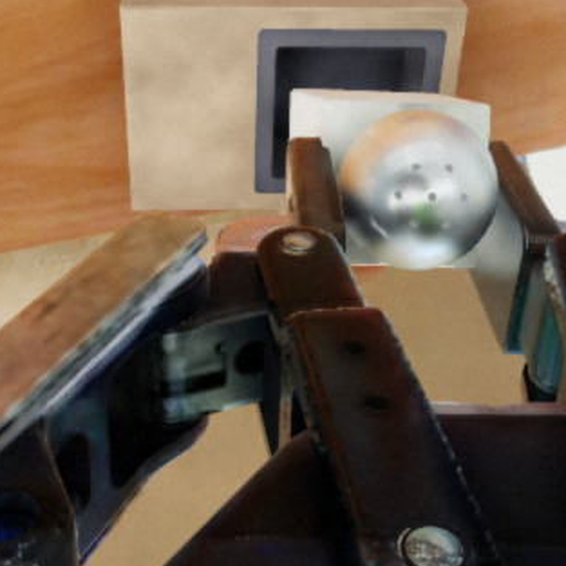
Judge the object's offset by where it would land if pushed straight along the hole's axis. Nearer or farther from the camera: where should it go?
nearer

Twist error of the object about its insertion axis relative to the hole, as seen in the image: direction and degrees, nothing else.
clockwise 1.7°

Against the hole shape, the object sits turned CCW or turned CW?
CW

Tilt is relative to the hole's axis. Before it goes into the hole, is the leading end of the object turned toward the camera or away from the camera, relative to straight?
away
